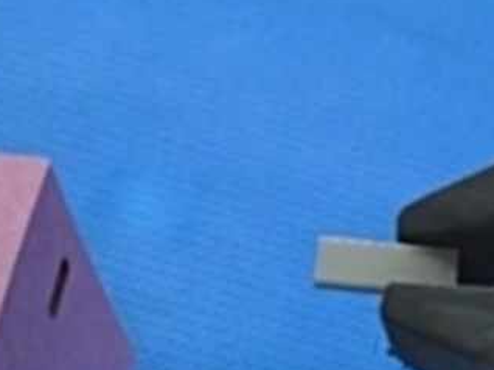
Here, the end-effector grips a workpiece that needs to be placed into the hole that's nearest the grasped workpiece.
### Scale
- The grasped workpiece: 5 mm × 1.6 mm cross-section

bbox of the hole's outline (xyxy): [49, 258, 68, 317]

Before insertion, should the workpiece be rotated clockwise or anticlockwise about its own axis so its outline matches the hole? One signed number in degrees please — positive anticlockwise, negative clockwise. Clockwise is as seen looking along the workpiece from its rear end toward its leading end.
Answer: -8

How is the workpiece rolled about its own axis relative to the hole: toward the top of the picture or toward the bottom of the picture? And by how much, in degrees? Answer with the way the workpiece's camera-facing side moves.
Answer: 8° down

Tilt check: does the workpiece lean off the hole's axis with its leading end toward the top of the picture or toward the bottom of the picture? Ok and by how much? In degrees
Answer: 1° down
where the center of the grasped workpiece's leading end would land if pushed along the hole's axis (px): (79,236)
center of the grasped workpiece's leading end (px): (317,262)

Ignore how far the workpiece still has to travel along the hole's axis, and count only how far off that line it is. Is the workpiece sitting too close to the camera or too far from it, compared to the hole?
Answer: Too far

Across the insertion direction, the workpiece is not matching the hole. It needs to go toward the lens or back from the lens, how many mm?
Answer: Toward the lens, 4 mm.

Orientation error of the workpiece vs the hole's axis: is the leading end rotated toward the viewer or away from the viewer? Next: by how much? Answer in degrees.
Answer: 1° away
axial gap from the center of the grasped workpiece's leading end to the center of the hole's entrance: 24 mm
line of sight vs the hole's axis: 69°
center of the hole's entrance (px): (59,288)
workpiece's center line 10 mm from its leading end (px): (423,272)
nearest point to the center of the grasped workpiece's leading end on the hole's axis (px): (308,316)

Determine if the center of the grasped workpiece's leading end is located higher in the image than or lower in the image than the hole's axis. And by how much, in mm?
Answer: 5 mm higher

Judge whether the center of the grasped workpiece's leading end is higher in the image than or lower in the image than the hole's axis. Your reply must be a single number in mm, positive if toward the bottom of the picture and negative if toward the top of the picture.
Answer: -5
